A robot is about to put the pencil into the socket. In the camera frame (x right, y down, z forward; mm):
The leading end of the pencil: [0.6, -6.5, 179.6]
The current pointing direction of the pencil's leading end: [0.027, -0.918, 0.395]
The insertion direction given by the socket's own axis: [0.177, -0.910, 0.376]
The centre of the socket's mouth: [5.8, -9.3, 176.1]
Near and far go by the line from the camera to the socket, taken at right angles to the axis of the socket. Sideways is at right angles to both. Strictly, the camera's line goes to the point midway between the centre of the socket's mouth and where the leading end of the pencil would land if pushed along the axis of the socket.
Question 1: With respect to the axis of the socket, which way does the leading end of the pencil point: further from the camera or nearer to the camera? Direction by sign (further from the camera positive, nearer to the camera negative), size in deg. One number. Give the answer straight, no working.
1
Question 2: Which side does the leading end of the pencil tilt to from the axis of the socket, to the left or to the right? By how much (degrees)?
9° left
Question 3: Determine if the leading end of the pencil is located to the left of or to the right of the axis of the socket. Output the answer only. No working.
left
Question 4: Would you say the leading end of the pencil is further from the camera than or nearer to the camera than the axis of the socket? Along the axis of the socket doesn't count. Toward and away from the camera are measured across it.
further
